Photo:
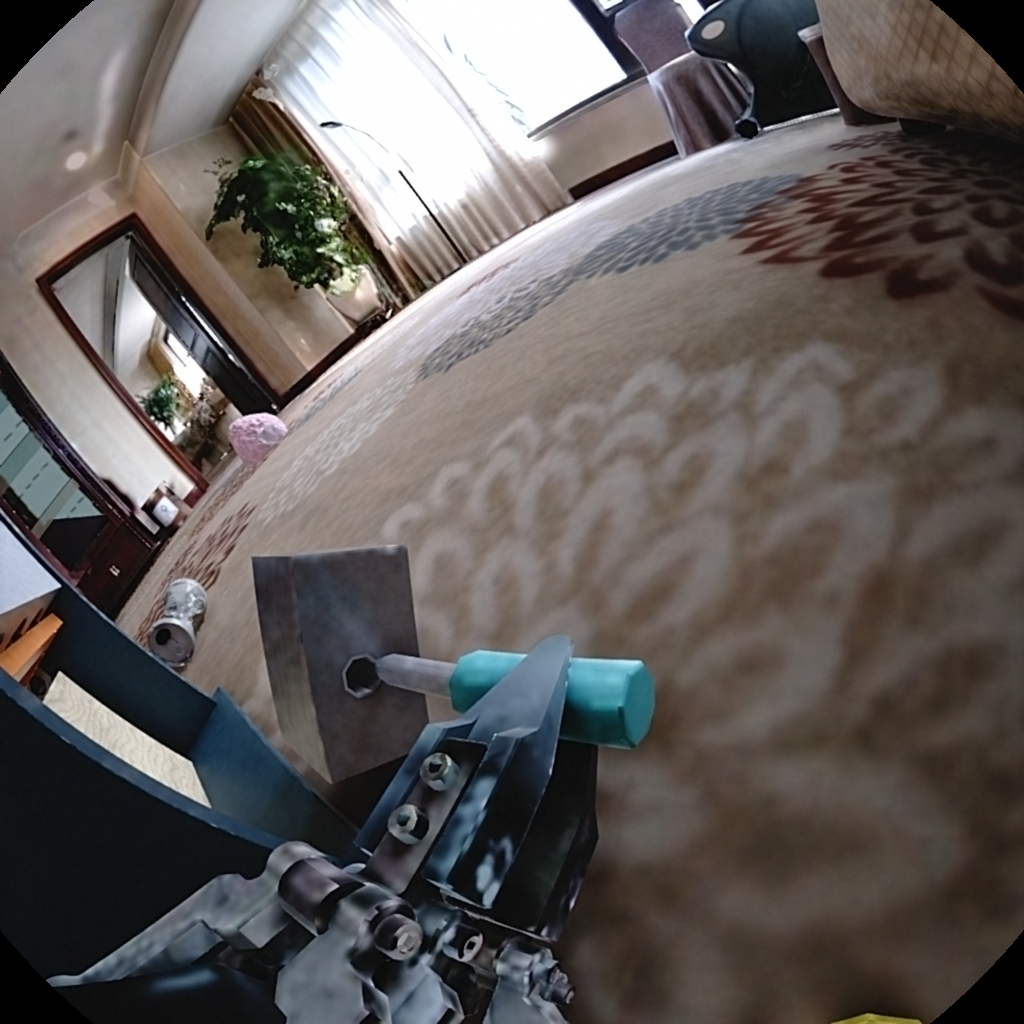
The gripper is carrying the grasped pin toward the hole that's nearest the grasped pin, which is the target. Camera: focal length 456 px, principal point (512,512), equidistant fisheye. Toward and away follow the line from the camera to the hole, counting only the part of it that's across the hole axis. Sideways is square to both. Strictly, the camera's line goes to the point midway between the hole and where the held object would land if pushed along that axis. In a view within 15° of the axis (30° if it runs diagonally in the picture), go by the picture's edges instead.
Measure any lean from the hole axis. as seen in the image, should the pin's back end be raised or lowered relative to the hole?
it should be lowered.

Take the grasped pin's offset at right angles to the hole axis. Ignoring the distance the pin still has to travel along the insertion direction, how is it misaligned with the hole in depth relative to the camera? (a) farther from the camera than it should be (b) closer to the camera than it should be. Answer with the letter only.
a

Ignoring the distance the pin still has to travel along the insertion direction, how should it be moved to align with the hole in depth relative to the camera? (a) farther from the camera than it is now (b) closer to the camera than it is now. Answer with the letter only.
b

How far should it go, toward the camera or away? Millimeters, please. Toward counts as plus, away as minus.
+3.9 mm

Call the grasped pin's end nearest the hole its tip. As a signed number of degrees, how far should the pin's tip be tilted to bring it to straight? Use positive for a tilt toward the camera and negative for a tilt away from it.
-3°

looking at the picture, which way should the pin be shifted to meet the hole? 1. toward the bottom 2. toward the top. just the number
1
